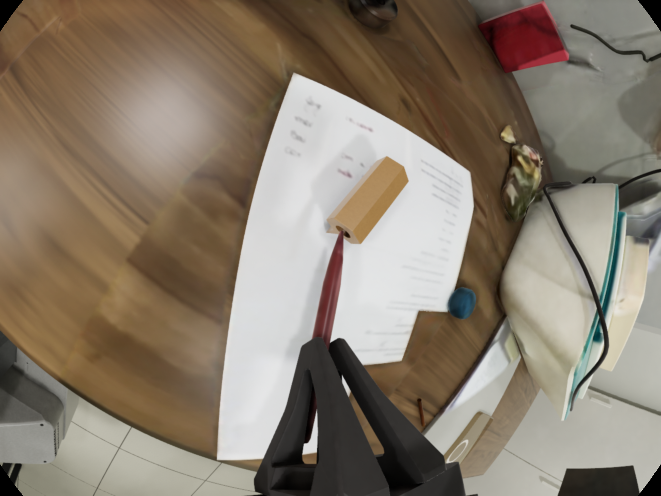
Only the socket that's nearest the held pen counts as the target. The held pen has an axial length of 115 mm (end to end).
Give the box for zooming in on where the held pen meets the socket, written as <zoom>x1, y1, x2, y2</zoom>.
<zoom>280, 190, 380, 290</zoom>
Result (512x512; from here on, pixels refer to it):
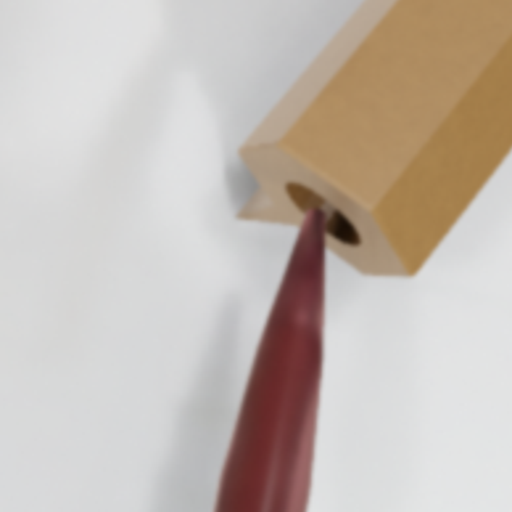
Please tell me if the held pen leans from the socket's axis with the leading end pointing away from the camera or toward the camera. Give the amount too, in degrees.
Away, 6°
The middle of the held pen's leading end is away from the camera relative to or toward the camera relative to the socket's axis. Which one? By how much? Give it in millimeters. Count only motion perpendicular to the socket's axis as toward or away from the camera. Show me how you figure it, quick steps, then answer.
Leading end at (317, 207), socket at (322, 214)
Gap along the axis ≈ 1.6 mm
Pushed straight in, it lands at (326, 196)
Its miss has a component of 16.0 px toward the camera
Scale that way ≈ 2.65 px/mm
Offset = 16.0 / 2.65 = 6.0 mm
Final answer: Toward, 6.0 mm
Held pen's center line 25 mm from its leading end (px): (274, 437)
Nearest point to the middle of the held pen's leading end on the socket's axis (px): (314, 224)
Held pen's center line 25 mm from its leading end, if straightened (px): (168, 391)
